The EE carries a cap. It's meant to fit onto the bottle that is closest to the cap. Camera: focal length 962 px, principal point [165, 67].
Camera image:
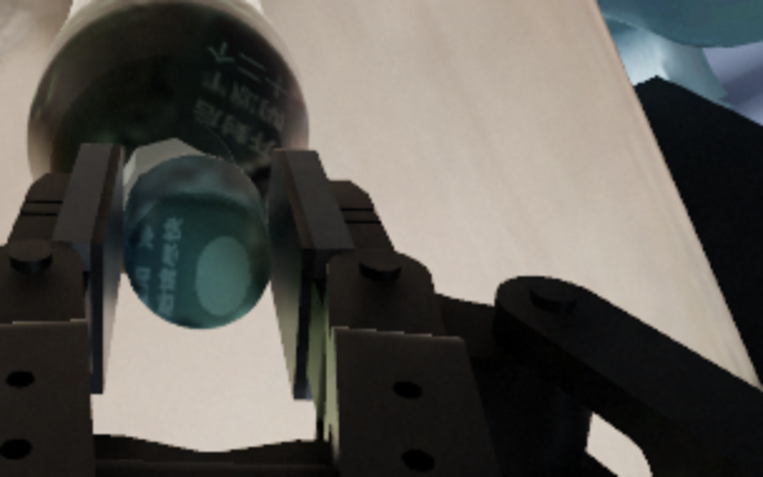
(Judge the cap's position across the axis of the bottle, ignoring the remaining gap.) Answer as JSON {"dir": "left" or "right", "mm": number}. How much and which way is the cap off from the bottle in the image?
{"dir": "right", "mm": 4.5}

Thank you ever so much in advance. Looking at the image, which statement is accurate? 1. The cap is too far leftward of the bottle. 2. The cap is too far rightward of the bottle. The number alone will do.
2

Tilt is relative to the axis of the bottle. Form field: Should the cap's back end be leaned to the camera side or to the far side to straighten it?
The back end should be leaned 4.2° to the camera side.

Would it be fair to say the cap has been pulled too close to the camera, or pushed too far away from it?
pulled

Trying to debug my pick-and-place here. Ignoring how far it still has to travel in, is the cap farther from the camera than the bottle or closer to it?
Closer
